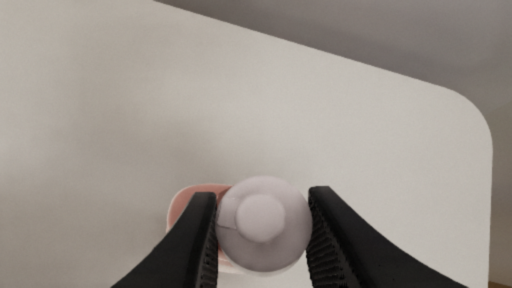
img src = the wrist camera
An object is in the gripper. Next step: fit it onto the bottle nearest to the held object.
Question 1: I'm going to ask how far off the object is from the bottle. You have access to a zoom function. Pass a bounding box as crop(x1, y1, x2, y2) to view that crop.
crop(140, 108, 320, 288)
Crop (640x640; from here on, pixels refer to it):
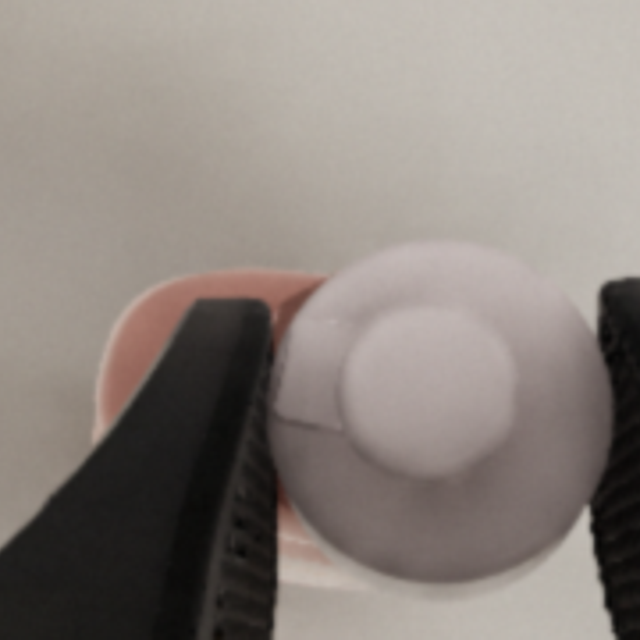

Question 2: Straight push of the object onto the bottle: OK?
No. Tilt the object's top 10° right and 5° down in the image, pivoting on its leading end. Move the object 0.0042 m left and 0.0063 m up in the image. Then slide it straight on.
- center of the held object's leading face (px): (437, 441)
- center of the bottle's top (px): (376, 373)
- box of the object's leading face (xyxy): [281, 290, 594, 604]
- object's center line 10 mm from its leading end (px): (439, 414)
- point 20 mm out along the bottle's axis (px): (415, 331)
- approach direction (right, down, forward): [-0.17, 0.31, 0.94]
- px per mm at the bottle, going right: 11.6

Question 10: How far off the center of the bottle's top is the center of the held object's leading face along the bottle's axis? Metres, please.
Can't tell exactly from nearly end-on: roughly 0.0000 to 0.0100 m. A side view would help.
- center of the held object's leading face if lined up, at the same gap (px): (386, 362)
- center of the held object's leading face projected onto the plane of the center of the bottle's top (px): (424, 449)
